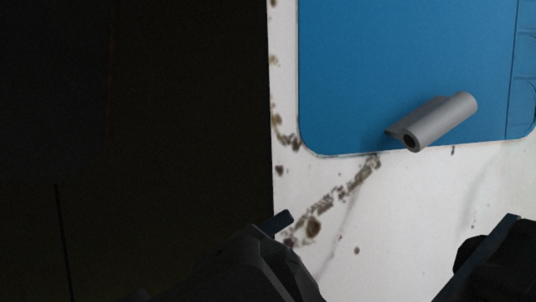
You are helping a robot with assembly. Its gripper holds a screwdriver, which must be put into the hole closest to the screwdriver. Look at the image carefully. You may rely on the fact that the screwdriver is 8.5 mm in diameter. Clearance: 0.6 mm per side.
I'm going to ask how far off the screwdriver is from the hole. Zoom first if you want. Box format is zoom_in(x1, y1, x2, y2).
zoom_in(230, 80, 440, 290)
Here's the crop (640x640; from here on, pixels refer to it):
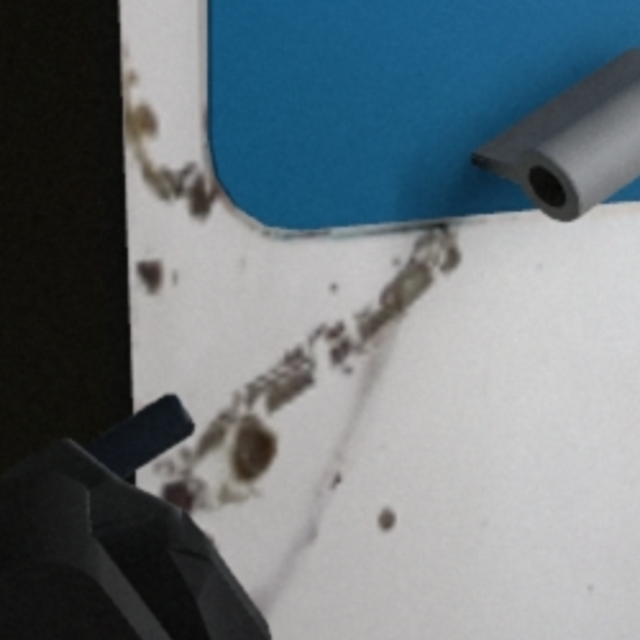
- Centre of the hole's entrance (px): [546, 187]
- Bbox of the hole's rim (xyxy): [528, 165, 566, 208]
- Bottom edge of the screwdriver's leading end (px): [198, 430]
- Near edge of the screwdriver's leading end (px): [184, 410]
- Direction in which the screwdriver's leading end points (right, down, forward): [0.84, -0.54, -0.01]
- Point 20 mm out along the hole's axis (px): [469, 239]
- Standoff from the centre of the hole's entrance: 86 mm
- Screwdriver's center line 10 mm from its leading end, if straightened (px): [139, 441]

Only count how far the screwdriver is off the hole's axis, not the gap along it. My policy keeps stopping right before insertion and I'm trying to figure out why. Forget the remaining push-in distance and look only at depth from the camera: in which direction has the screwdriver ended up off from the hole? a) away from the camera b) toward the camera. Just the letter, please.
b

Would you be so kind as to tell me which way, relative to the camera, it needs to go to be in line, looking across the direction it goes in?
Away from the camera

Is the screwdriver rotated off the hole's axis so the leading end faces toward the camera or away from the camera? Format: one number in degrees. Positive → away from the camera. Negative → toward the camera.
-12

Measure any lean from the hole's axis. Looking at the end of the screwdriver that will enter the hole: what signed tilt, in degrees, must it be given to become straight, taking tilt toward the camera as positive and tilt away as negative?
-12°
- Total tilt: 12 deg
